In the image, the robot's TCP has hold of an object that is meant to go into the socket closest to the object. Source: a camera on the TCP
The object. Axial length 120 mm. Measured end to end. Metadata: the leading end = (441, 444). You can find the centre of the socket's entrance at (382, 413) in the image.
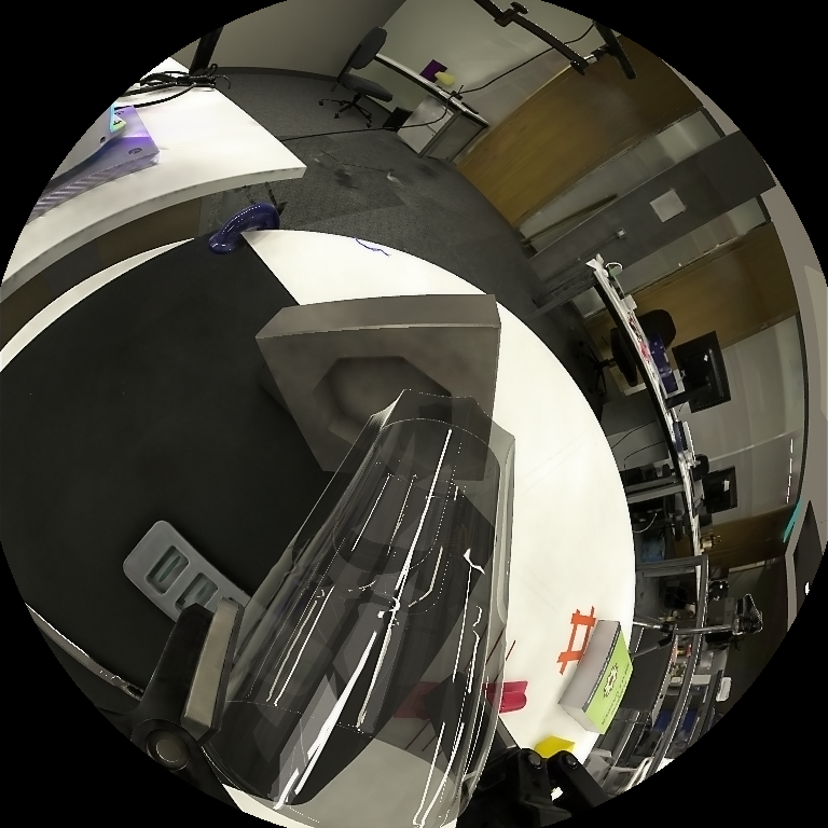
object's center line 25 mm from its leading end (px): (424, 497)
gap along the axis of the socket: 14.9 mm
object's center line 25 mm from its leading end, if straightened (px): (436, 499)
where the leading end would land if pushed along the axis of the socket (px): (444, 417)
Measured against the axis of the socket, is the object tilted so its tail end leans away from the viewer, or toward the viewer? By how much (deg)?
1 degree away
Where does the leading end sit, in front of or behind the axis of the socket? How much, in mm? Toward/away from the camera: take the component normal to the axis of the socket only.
5.2 mm in front
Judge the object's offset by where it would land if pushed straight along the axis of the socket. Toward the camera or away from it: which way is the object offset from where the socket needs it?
Toward
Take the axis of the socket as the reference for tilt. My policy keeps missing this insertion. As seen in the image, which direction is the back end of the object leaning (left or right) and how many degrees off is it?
Left, 9 degrees
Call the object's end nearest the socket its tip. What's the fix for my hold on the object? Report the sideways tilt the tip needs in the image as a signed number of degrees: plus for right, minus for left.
-9°
